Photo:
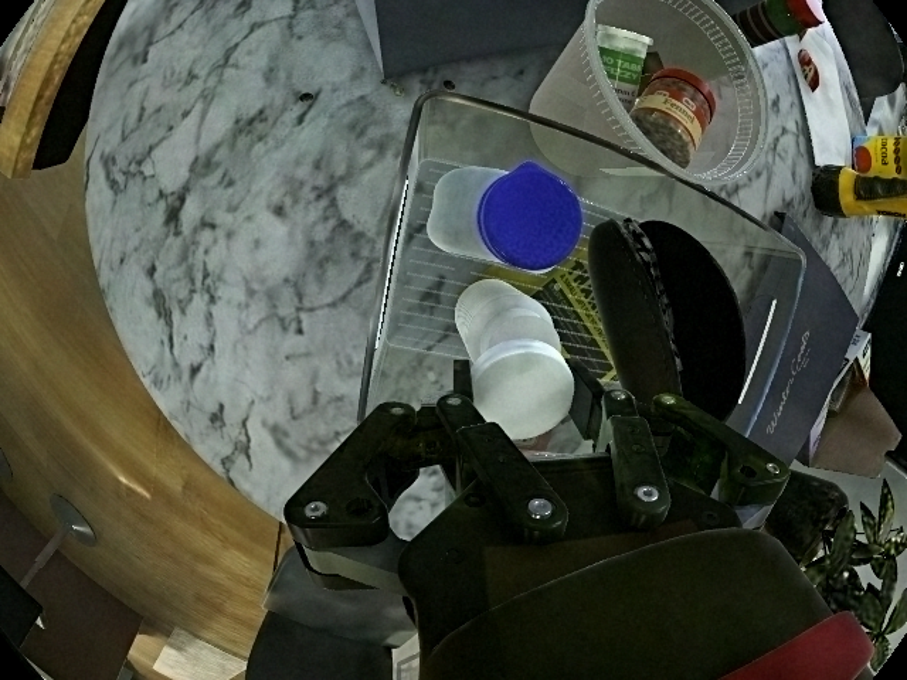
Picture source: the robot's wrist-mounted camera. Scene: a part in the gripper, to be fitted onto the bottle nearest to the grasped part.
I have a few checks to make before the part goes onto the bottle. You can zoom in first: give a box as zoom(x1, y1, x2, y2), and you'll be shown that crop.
zoom(410, 290, 590, 470)
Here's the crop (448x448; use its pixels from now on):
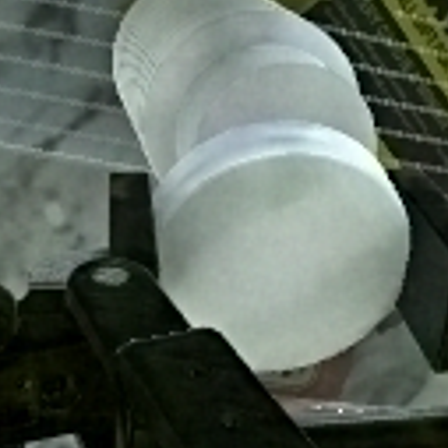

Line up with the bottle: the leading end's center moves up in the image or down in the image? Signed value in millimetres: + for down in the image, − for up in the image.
-4

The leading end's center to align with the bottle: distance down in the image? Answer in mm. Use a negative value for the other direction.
-4

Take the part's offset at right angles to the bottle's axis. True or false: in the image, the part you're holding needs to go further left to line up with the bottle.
False

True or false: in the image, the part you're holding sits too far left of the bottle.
True

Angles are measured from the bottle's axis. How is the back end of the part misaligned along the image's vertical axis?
Tilted down

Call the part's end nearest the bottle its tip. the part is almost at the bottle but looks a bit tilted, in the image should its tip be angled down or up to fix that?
its tip should be angled down.

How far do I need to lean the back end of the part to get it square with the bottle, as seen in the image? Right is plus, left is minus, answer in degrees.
5°

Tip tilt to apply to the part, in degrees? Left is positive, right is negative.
+5°
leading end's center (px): [270, 235]
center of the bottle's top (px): [286, 157]
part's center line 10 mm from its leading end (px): [280, 268]
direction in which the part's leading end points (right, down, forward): [-0.01, -0.45, 0.89]
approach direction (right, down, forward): [-0.11, -0.30, 0.95]
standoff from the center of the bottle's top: 28 mm
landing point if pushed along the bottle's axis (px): [233, 179]
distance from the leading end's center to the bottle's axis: 12 mm
